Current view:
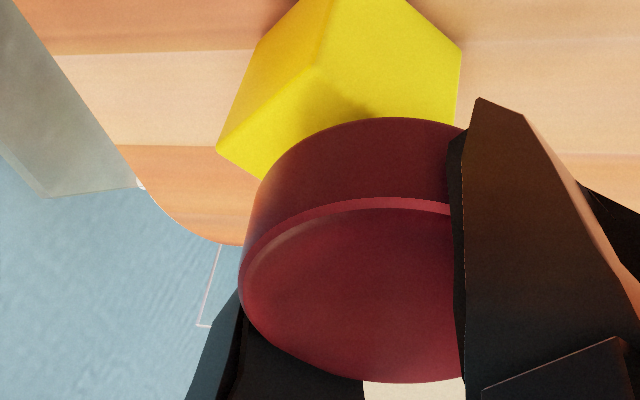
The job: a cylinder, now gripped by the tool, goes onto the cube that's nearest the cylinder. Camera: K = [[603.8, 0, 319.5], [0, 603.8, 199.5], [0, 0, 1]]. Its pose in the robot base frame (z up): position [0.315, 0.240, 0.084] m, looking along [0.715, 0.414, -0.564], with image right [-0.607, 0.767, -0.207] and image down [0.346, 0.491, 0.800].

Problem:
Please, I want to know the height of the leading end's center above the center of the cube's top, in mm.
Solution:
10.4
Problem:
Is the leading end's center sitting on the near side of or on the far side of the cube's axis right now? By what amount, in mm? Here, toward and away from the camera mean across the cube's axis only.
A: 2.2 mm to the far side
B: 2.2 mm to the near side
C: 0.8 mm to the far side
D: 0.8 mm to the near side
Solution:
B
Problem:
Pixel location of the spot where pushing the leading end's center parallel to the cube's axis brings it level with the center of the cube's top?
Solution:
[400, 168]
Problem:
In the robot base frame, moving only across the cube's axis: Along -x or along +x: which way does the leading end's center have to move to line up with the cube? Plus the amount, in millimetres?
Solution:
8.7 mm +x
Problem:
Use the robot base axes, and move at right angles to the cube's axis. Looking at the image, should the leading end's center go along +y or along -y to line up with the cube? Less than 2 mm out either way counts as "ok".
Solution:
-y
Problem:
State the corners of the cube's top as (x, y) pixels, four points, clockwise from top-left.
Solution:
[210, 151], [311, 66], [451, 171], [335, 229]
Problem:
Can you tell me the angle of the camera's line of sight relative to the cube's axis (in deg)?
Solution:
52
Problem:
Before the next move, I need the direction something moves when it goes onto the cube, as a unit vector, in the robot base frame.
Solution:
[0.00, 0.00, -1.00]
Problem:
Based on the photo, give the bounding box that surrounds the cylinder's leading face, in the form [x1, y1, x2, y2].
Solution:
[256, 110, 534, 300]
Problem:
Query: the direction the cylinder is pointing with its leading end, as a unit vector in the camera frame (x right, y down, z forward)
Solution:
[0.10, -0.71, 0.69]
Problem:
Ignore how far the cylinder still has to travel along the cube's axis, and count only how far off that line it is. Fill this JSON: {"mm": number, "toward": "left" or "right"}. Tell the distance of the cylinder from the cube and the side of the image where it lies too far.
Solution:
{"mm": 12.4, "toward": "right"}
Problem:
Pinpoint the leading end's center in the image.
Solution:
[391, 221]
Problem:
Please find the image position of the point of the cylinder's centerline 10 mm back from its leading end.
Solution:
[390, 273]
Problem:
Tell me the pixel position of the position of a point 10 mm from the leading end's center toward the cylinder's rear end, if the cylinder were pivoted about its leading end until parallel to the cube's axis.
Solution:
[382, 278]
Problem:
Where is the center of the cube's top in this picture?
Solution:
[325, 161]
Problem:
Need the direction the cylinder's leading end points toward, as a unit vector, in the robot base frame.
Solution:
[0.19, 0.01, -0.98]
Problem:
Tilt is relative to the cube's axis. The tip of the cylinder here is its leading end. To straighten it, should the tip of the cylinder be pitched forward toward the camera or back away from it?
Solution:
The tip should be pitched forward toward the camera.
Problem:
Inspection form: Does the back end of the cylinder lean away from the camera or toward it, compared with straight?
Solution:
The back end leans 10° toward the camera.
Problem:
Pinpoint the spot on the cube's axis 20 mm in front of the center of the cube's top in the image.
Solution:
[298, 264]
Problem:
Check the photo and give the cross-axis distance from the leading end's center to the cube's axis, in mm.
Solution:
12.6
